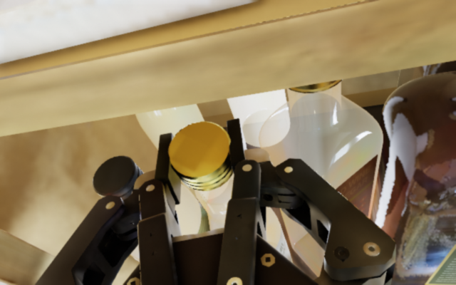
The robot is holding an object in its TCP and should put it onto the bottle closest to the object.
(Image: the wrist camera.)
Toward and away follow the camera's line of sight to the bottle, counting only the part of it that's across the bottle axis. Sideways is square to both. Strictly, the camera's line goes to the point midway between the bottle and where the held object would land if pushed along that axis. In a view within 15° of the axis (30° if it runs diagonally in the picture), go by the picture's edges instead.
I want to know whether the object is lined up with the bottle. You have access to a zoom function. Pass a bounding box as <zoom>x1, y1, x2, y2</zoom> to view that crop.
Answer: <zoom>170, 120, 280, 230</zoom>
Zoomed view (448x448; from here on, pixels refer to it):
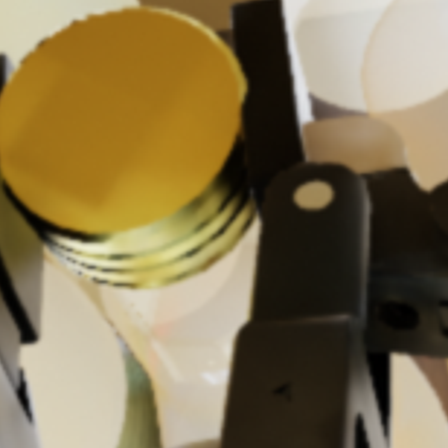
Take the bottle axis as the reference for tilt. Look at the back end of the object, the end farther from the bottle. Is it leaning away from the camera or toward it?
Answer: Toward it
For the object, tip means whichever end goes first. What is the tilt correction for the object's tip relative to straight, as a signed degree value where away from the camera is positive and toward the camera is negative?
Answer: -10°
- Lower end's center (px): (148, 173)
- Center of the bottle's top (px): (201, 262)
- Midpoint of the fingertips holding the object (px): (136, 79)
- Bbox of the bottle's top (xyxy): [98, 173, 306, 358]
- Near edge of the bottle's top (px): (247, 344)
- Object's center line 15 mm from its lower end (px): (121, 125)
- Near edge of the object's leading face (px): (204, 272)
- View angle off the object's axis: 29°
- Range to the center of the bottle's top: 20.8 cm
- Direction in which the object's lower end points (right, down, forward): [0.18, 0.47, 0.87]
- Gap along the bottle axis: 22.6 mm
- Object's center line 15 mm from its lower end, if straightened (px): (113, 112)
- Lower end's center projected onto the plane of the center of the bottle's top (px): (193, 253)
